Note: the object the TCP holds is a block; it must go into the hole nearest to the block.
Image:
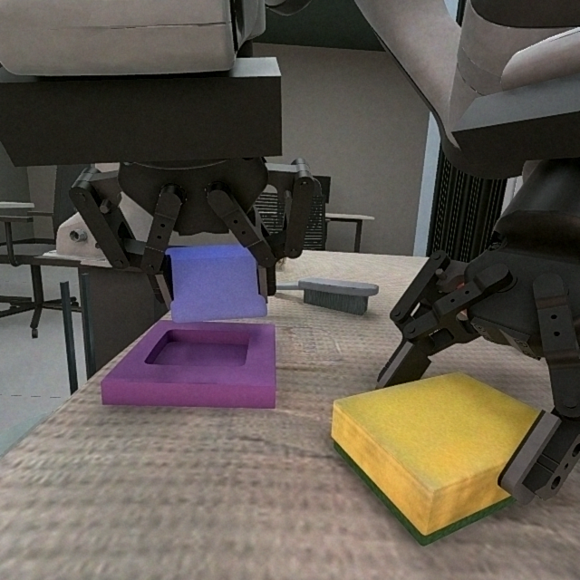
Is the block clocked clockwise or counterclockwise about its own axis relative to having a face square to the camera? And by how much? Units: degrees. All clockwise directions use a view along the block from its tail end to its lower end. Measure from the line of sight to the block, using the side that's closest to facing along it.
Clockwise, 7°

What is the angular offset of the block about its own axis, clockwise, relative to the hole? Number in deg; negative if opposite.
0

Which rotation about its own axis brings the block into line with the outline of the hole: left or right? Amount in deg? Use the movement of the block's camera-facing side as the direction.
0°

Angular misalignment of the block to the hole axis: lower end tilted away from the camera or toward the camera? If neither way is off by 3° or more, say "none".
Toward

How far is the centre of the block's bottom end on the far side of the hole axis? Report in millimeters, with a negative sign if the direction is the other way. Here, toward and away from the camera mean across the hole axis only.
10.1

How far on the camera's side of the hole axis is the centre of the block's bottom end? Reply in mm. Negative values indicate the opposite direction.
-10.1

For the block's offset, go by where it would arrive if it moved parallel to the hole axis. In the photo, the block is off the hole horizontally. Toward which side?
The right side
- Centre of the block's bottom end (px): x=224, y=319
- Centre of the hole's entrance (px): x=202, y=346
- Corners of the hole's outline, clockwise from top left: x=168, y=328, x=250, y=331, x=244, y=367, x=139, y=364
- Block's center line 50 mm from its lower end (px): x=220, y=259
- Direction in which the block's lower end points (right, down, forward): [0.07, 1.00, -0.07]
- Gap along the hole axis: 18.4 mm
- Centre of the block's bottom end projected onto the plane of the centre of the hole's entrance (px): x=224, y=340
